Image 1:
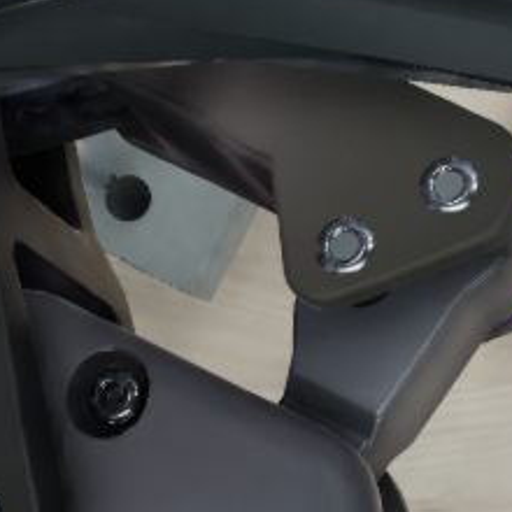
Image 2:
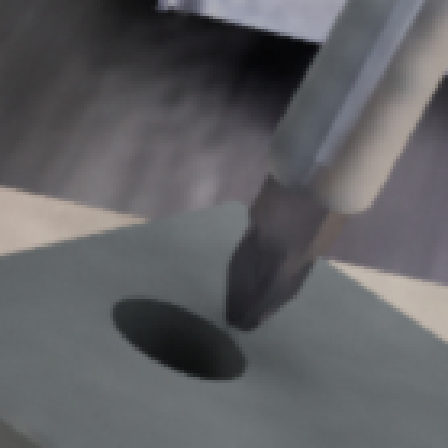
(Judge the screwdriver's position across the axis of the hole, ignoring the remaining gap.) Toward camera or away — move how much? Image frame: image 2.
4.8 mm toward the camera.
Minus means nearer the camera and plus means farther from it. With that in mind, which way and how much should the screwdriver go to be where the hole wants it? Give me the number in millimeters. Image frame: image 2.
-4.8 mm
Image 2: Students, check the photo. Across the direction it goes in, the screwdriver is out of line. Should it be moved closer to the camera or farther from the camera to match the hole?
Closer
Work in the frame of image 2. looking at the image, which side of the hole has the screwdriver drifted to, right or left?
right
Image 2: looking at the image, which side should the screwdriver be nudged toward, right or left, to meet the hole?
left
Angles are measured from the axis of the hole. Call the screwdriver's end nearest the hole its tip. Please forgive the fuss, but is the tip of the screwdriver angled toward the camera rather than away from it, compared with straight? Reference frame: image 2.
Yes
